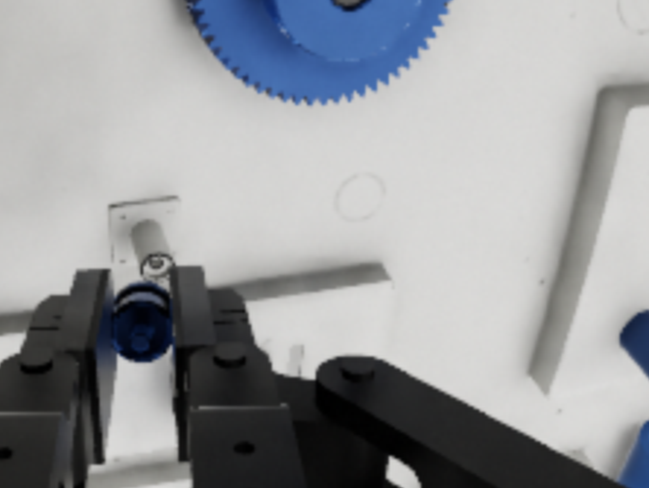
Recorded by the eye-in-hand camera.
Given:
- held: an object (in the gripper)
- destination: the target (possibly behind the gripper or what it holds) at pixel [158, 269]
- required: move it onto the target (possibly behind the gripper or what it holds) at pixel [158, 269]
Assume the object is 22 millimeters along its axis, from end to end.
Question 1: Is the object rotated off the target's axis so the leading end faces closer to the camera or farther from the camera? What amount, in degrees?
25° farther
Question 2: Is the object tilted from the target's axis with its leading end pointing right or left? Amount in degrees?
5° right
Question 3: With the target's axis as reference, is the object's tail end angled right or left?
Left
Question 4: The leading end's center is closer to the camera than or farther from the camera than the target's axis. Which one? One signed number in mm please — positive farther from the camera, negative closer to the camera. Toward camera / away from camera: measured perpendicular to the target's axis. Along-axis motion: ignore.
-5.6
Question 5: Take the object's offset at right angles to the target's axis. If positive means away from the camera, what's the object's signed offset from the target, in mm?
-5.6 mm
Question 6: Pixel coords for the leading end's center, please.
(143, 312)
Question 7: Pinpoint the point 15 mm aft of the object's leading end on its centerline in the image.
(141, 332)
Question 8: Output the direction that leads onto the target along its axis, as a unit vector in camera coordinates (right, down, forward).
[-0.13, -0.54, 0.83]
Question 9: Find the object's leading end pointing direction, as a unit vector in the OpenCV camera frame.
[0.07, -0.18, 0.98]
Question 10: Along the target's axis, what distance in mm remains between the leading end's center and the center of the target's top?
21.1 mm
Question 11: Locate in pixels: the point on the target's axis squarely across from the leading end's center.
(175, 325)
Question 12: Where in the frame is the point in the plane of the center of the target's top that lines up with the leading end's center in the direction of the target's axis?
(128, 257)
